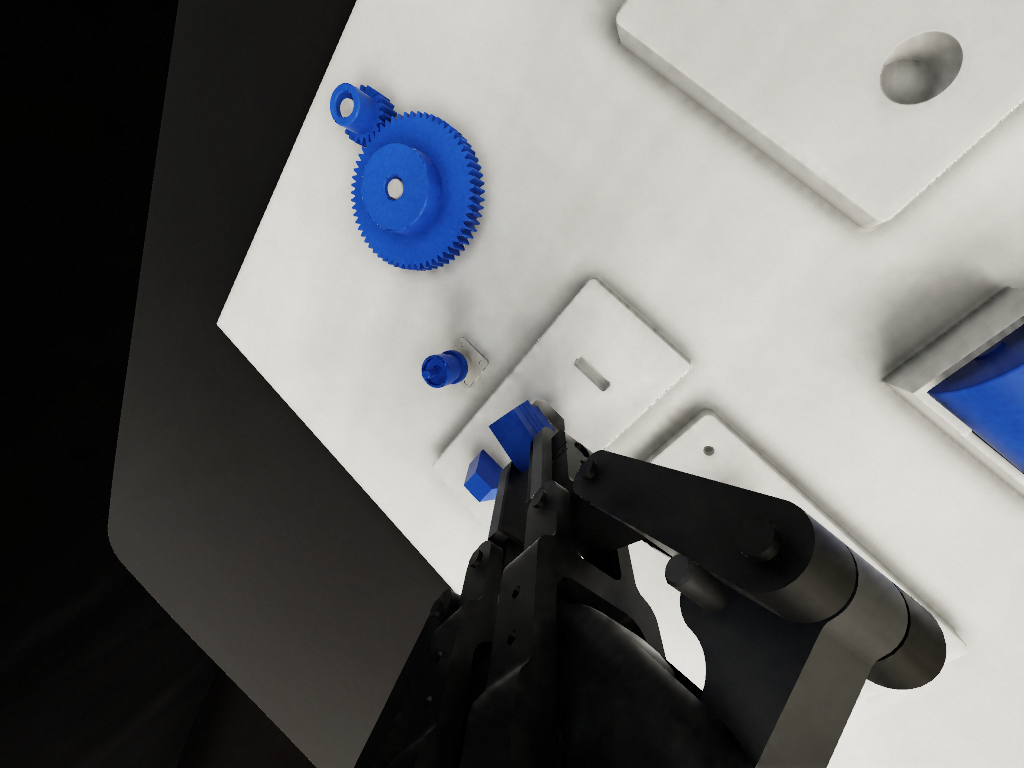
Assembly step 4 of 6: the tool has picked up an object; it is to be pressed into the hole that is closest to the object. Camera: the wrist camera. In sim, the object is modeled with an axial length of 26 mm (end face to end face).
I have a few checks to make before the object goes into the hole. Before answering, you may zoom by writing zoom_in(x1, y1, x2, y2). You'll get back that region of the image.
zoom_in(490, 360, 590, 460)
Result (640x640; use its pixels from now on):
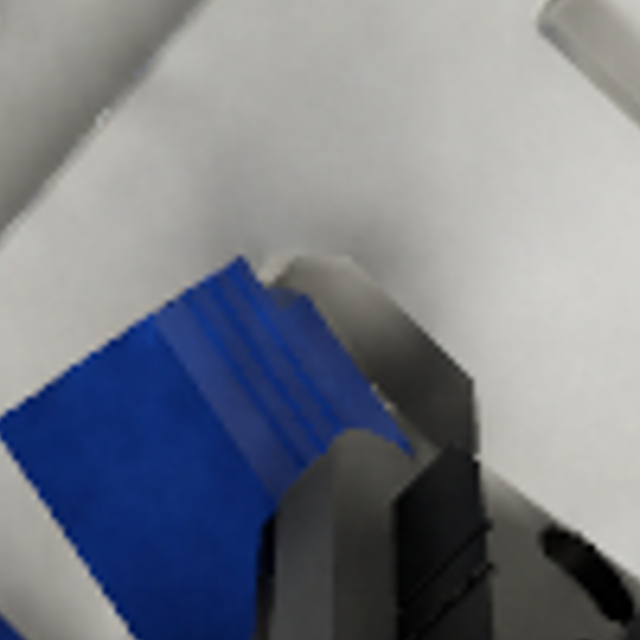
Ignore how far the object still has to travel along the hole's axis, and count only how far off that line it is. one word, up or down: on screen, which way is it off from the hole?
down
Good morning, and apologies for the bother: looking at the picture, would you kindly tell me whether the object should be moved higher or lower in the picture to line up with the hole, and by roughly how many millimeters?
Higher, by 1.8 mm
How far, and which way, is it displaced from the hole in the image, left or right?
2.4 mm left
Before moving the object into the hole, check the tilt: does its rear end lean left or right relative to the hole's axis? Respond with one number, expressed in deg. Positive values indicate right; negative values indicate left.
0
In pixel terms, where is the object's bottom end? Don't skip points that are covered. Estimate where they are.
[313, 405]
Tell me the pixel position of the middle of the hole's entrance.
[361, 370]
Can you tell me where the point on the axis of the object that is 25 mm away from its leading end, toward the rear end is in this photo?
[176, 520]
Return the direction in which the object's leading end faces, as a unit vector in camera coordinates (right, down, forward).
[0.37, -0.17, 0.91]
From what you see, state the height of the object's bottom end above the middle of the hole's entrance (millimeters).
2.9 mm
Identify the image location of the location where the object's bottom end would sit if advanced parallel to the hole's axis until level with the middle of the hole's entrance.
[326, 393]
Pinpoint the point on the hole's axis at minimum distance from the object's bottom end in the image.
[348, 382]
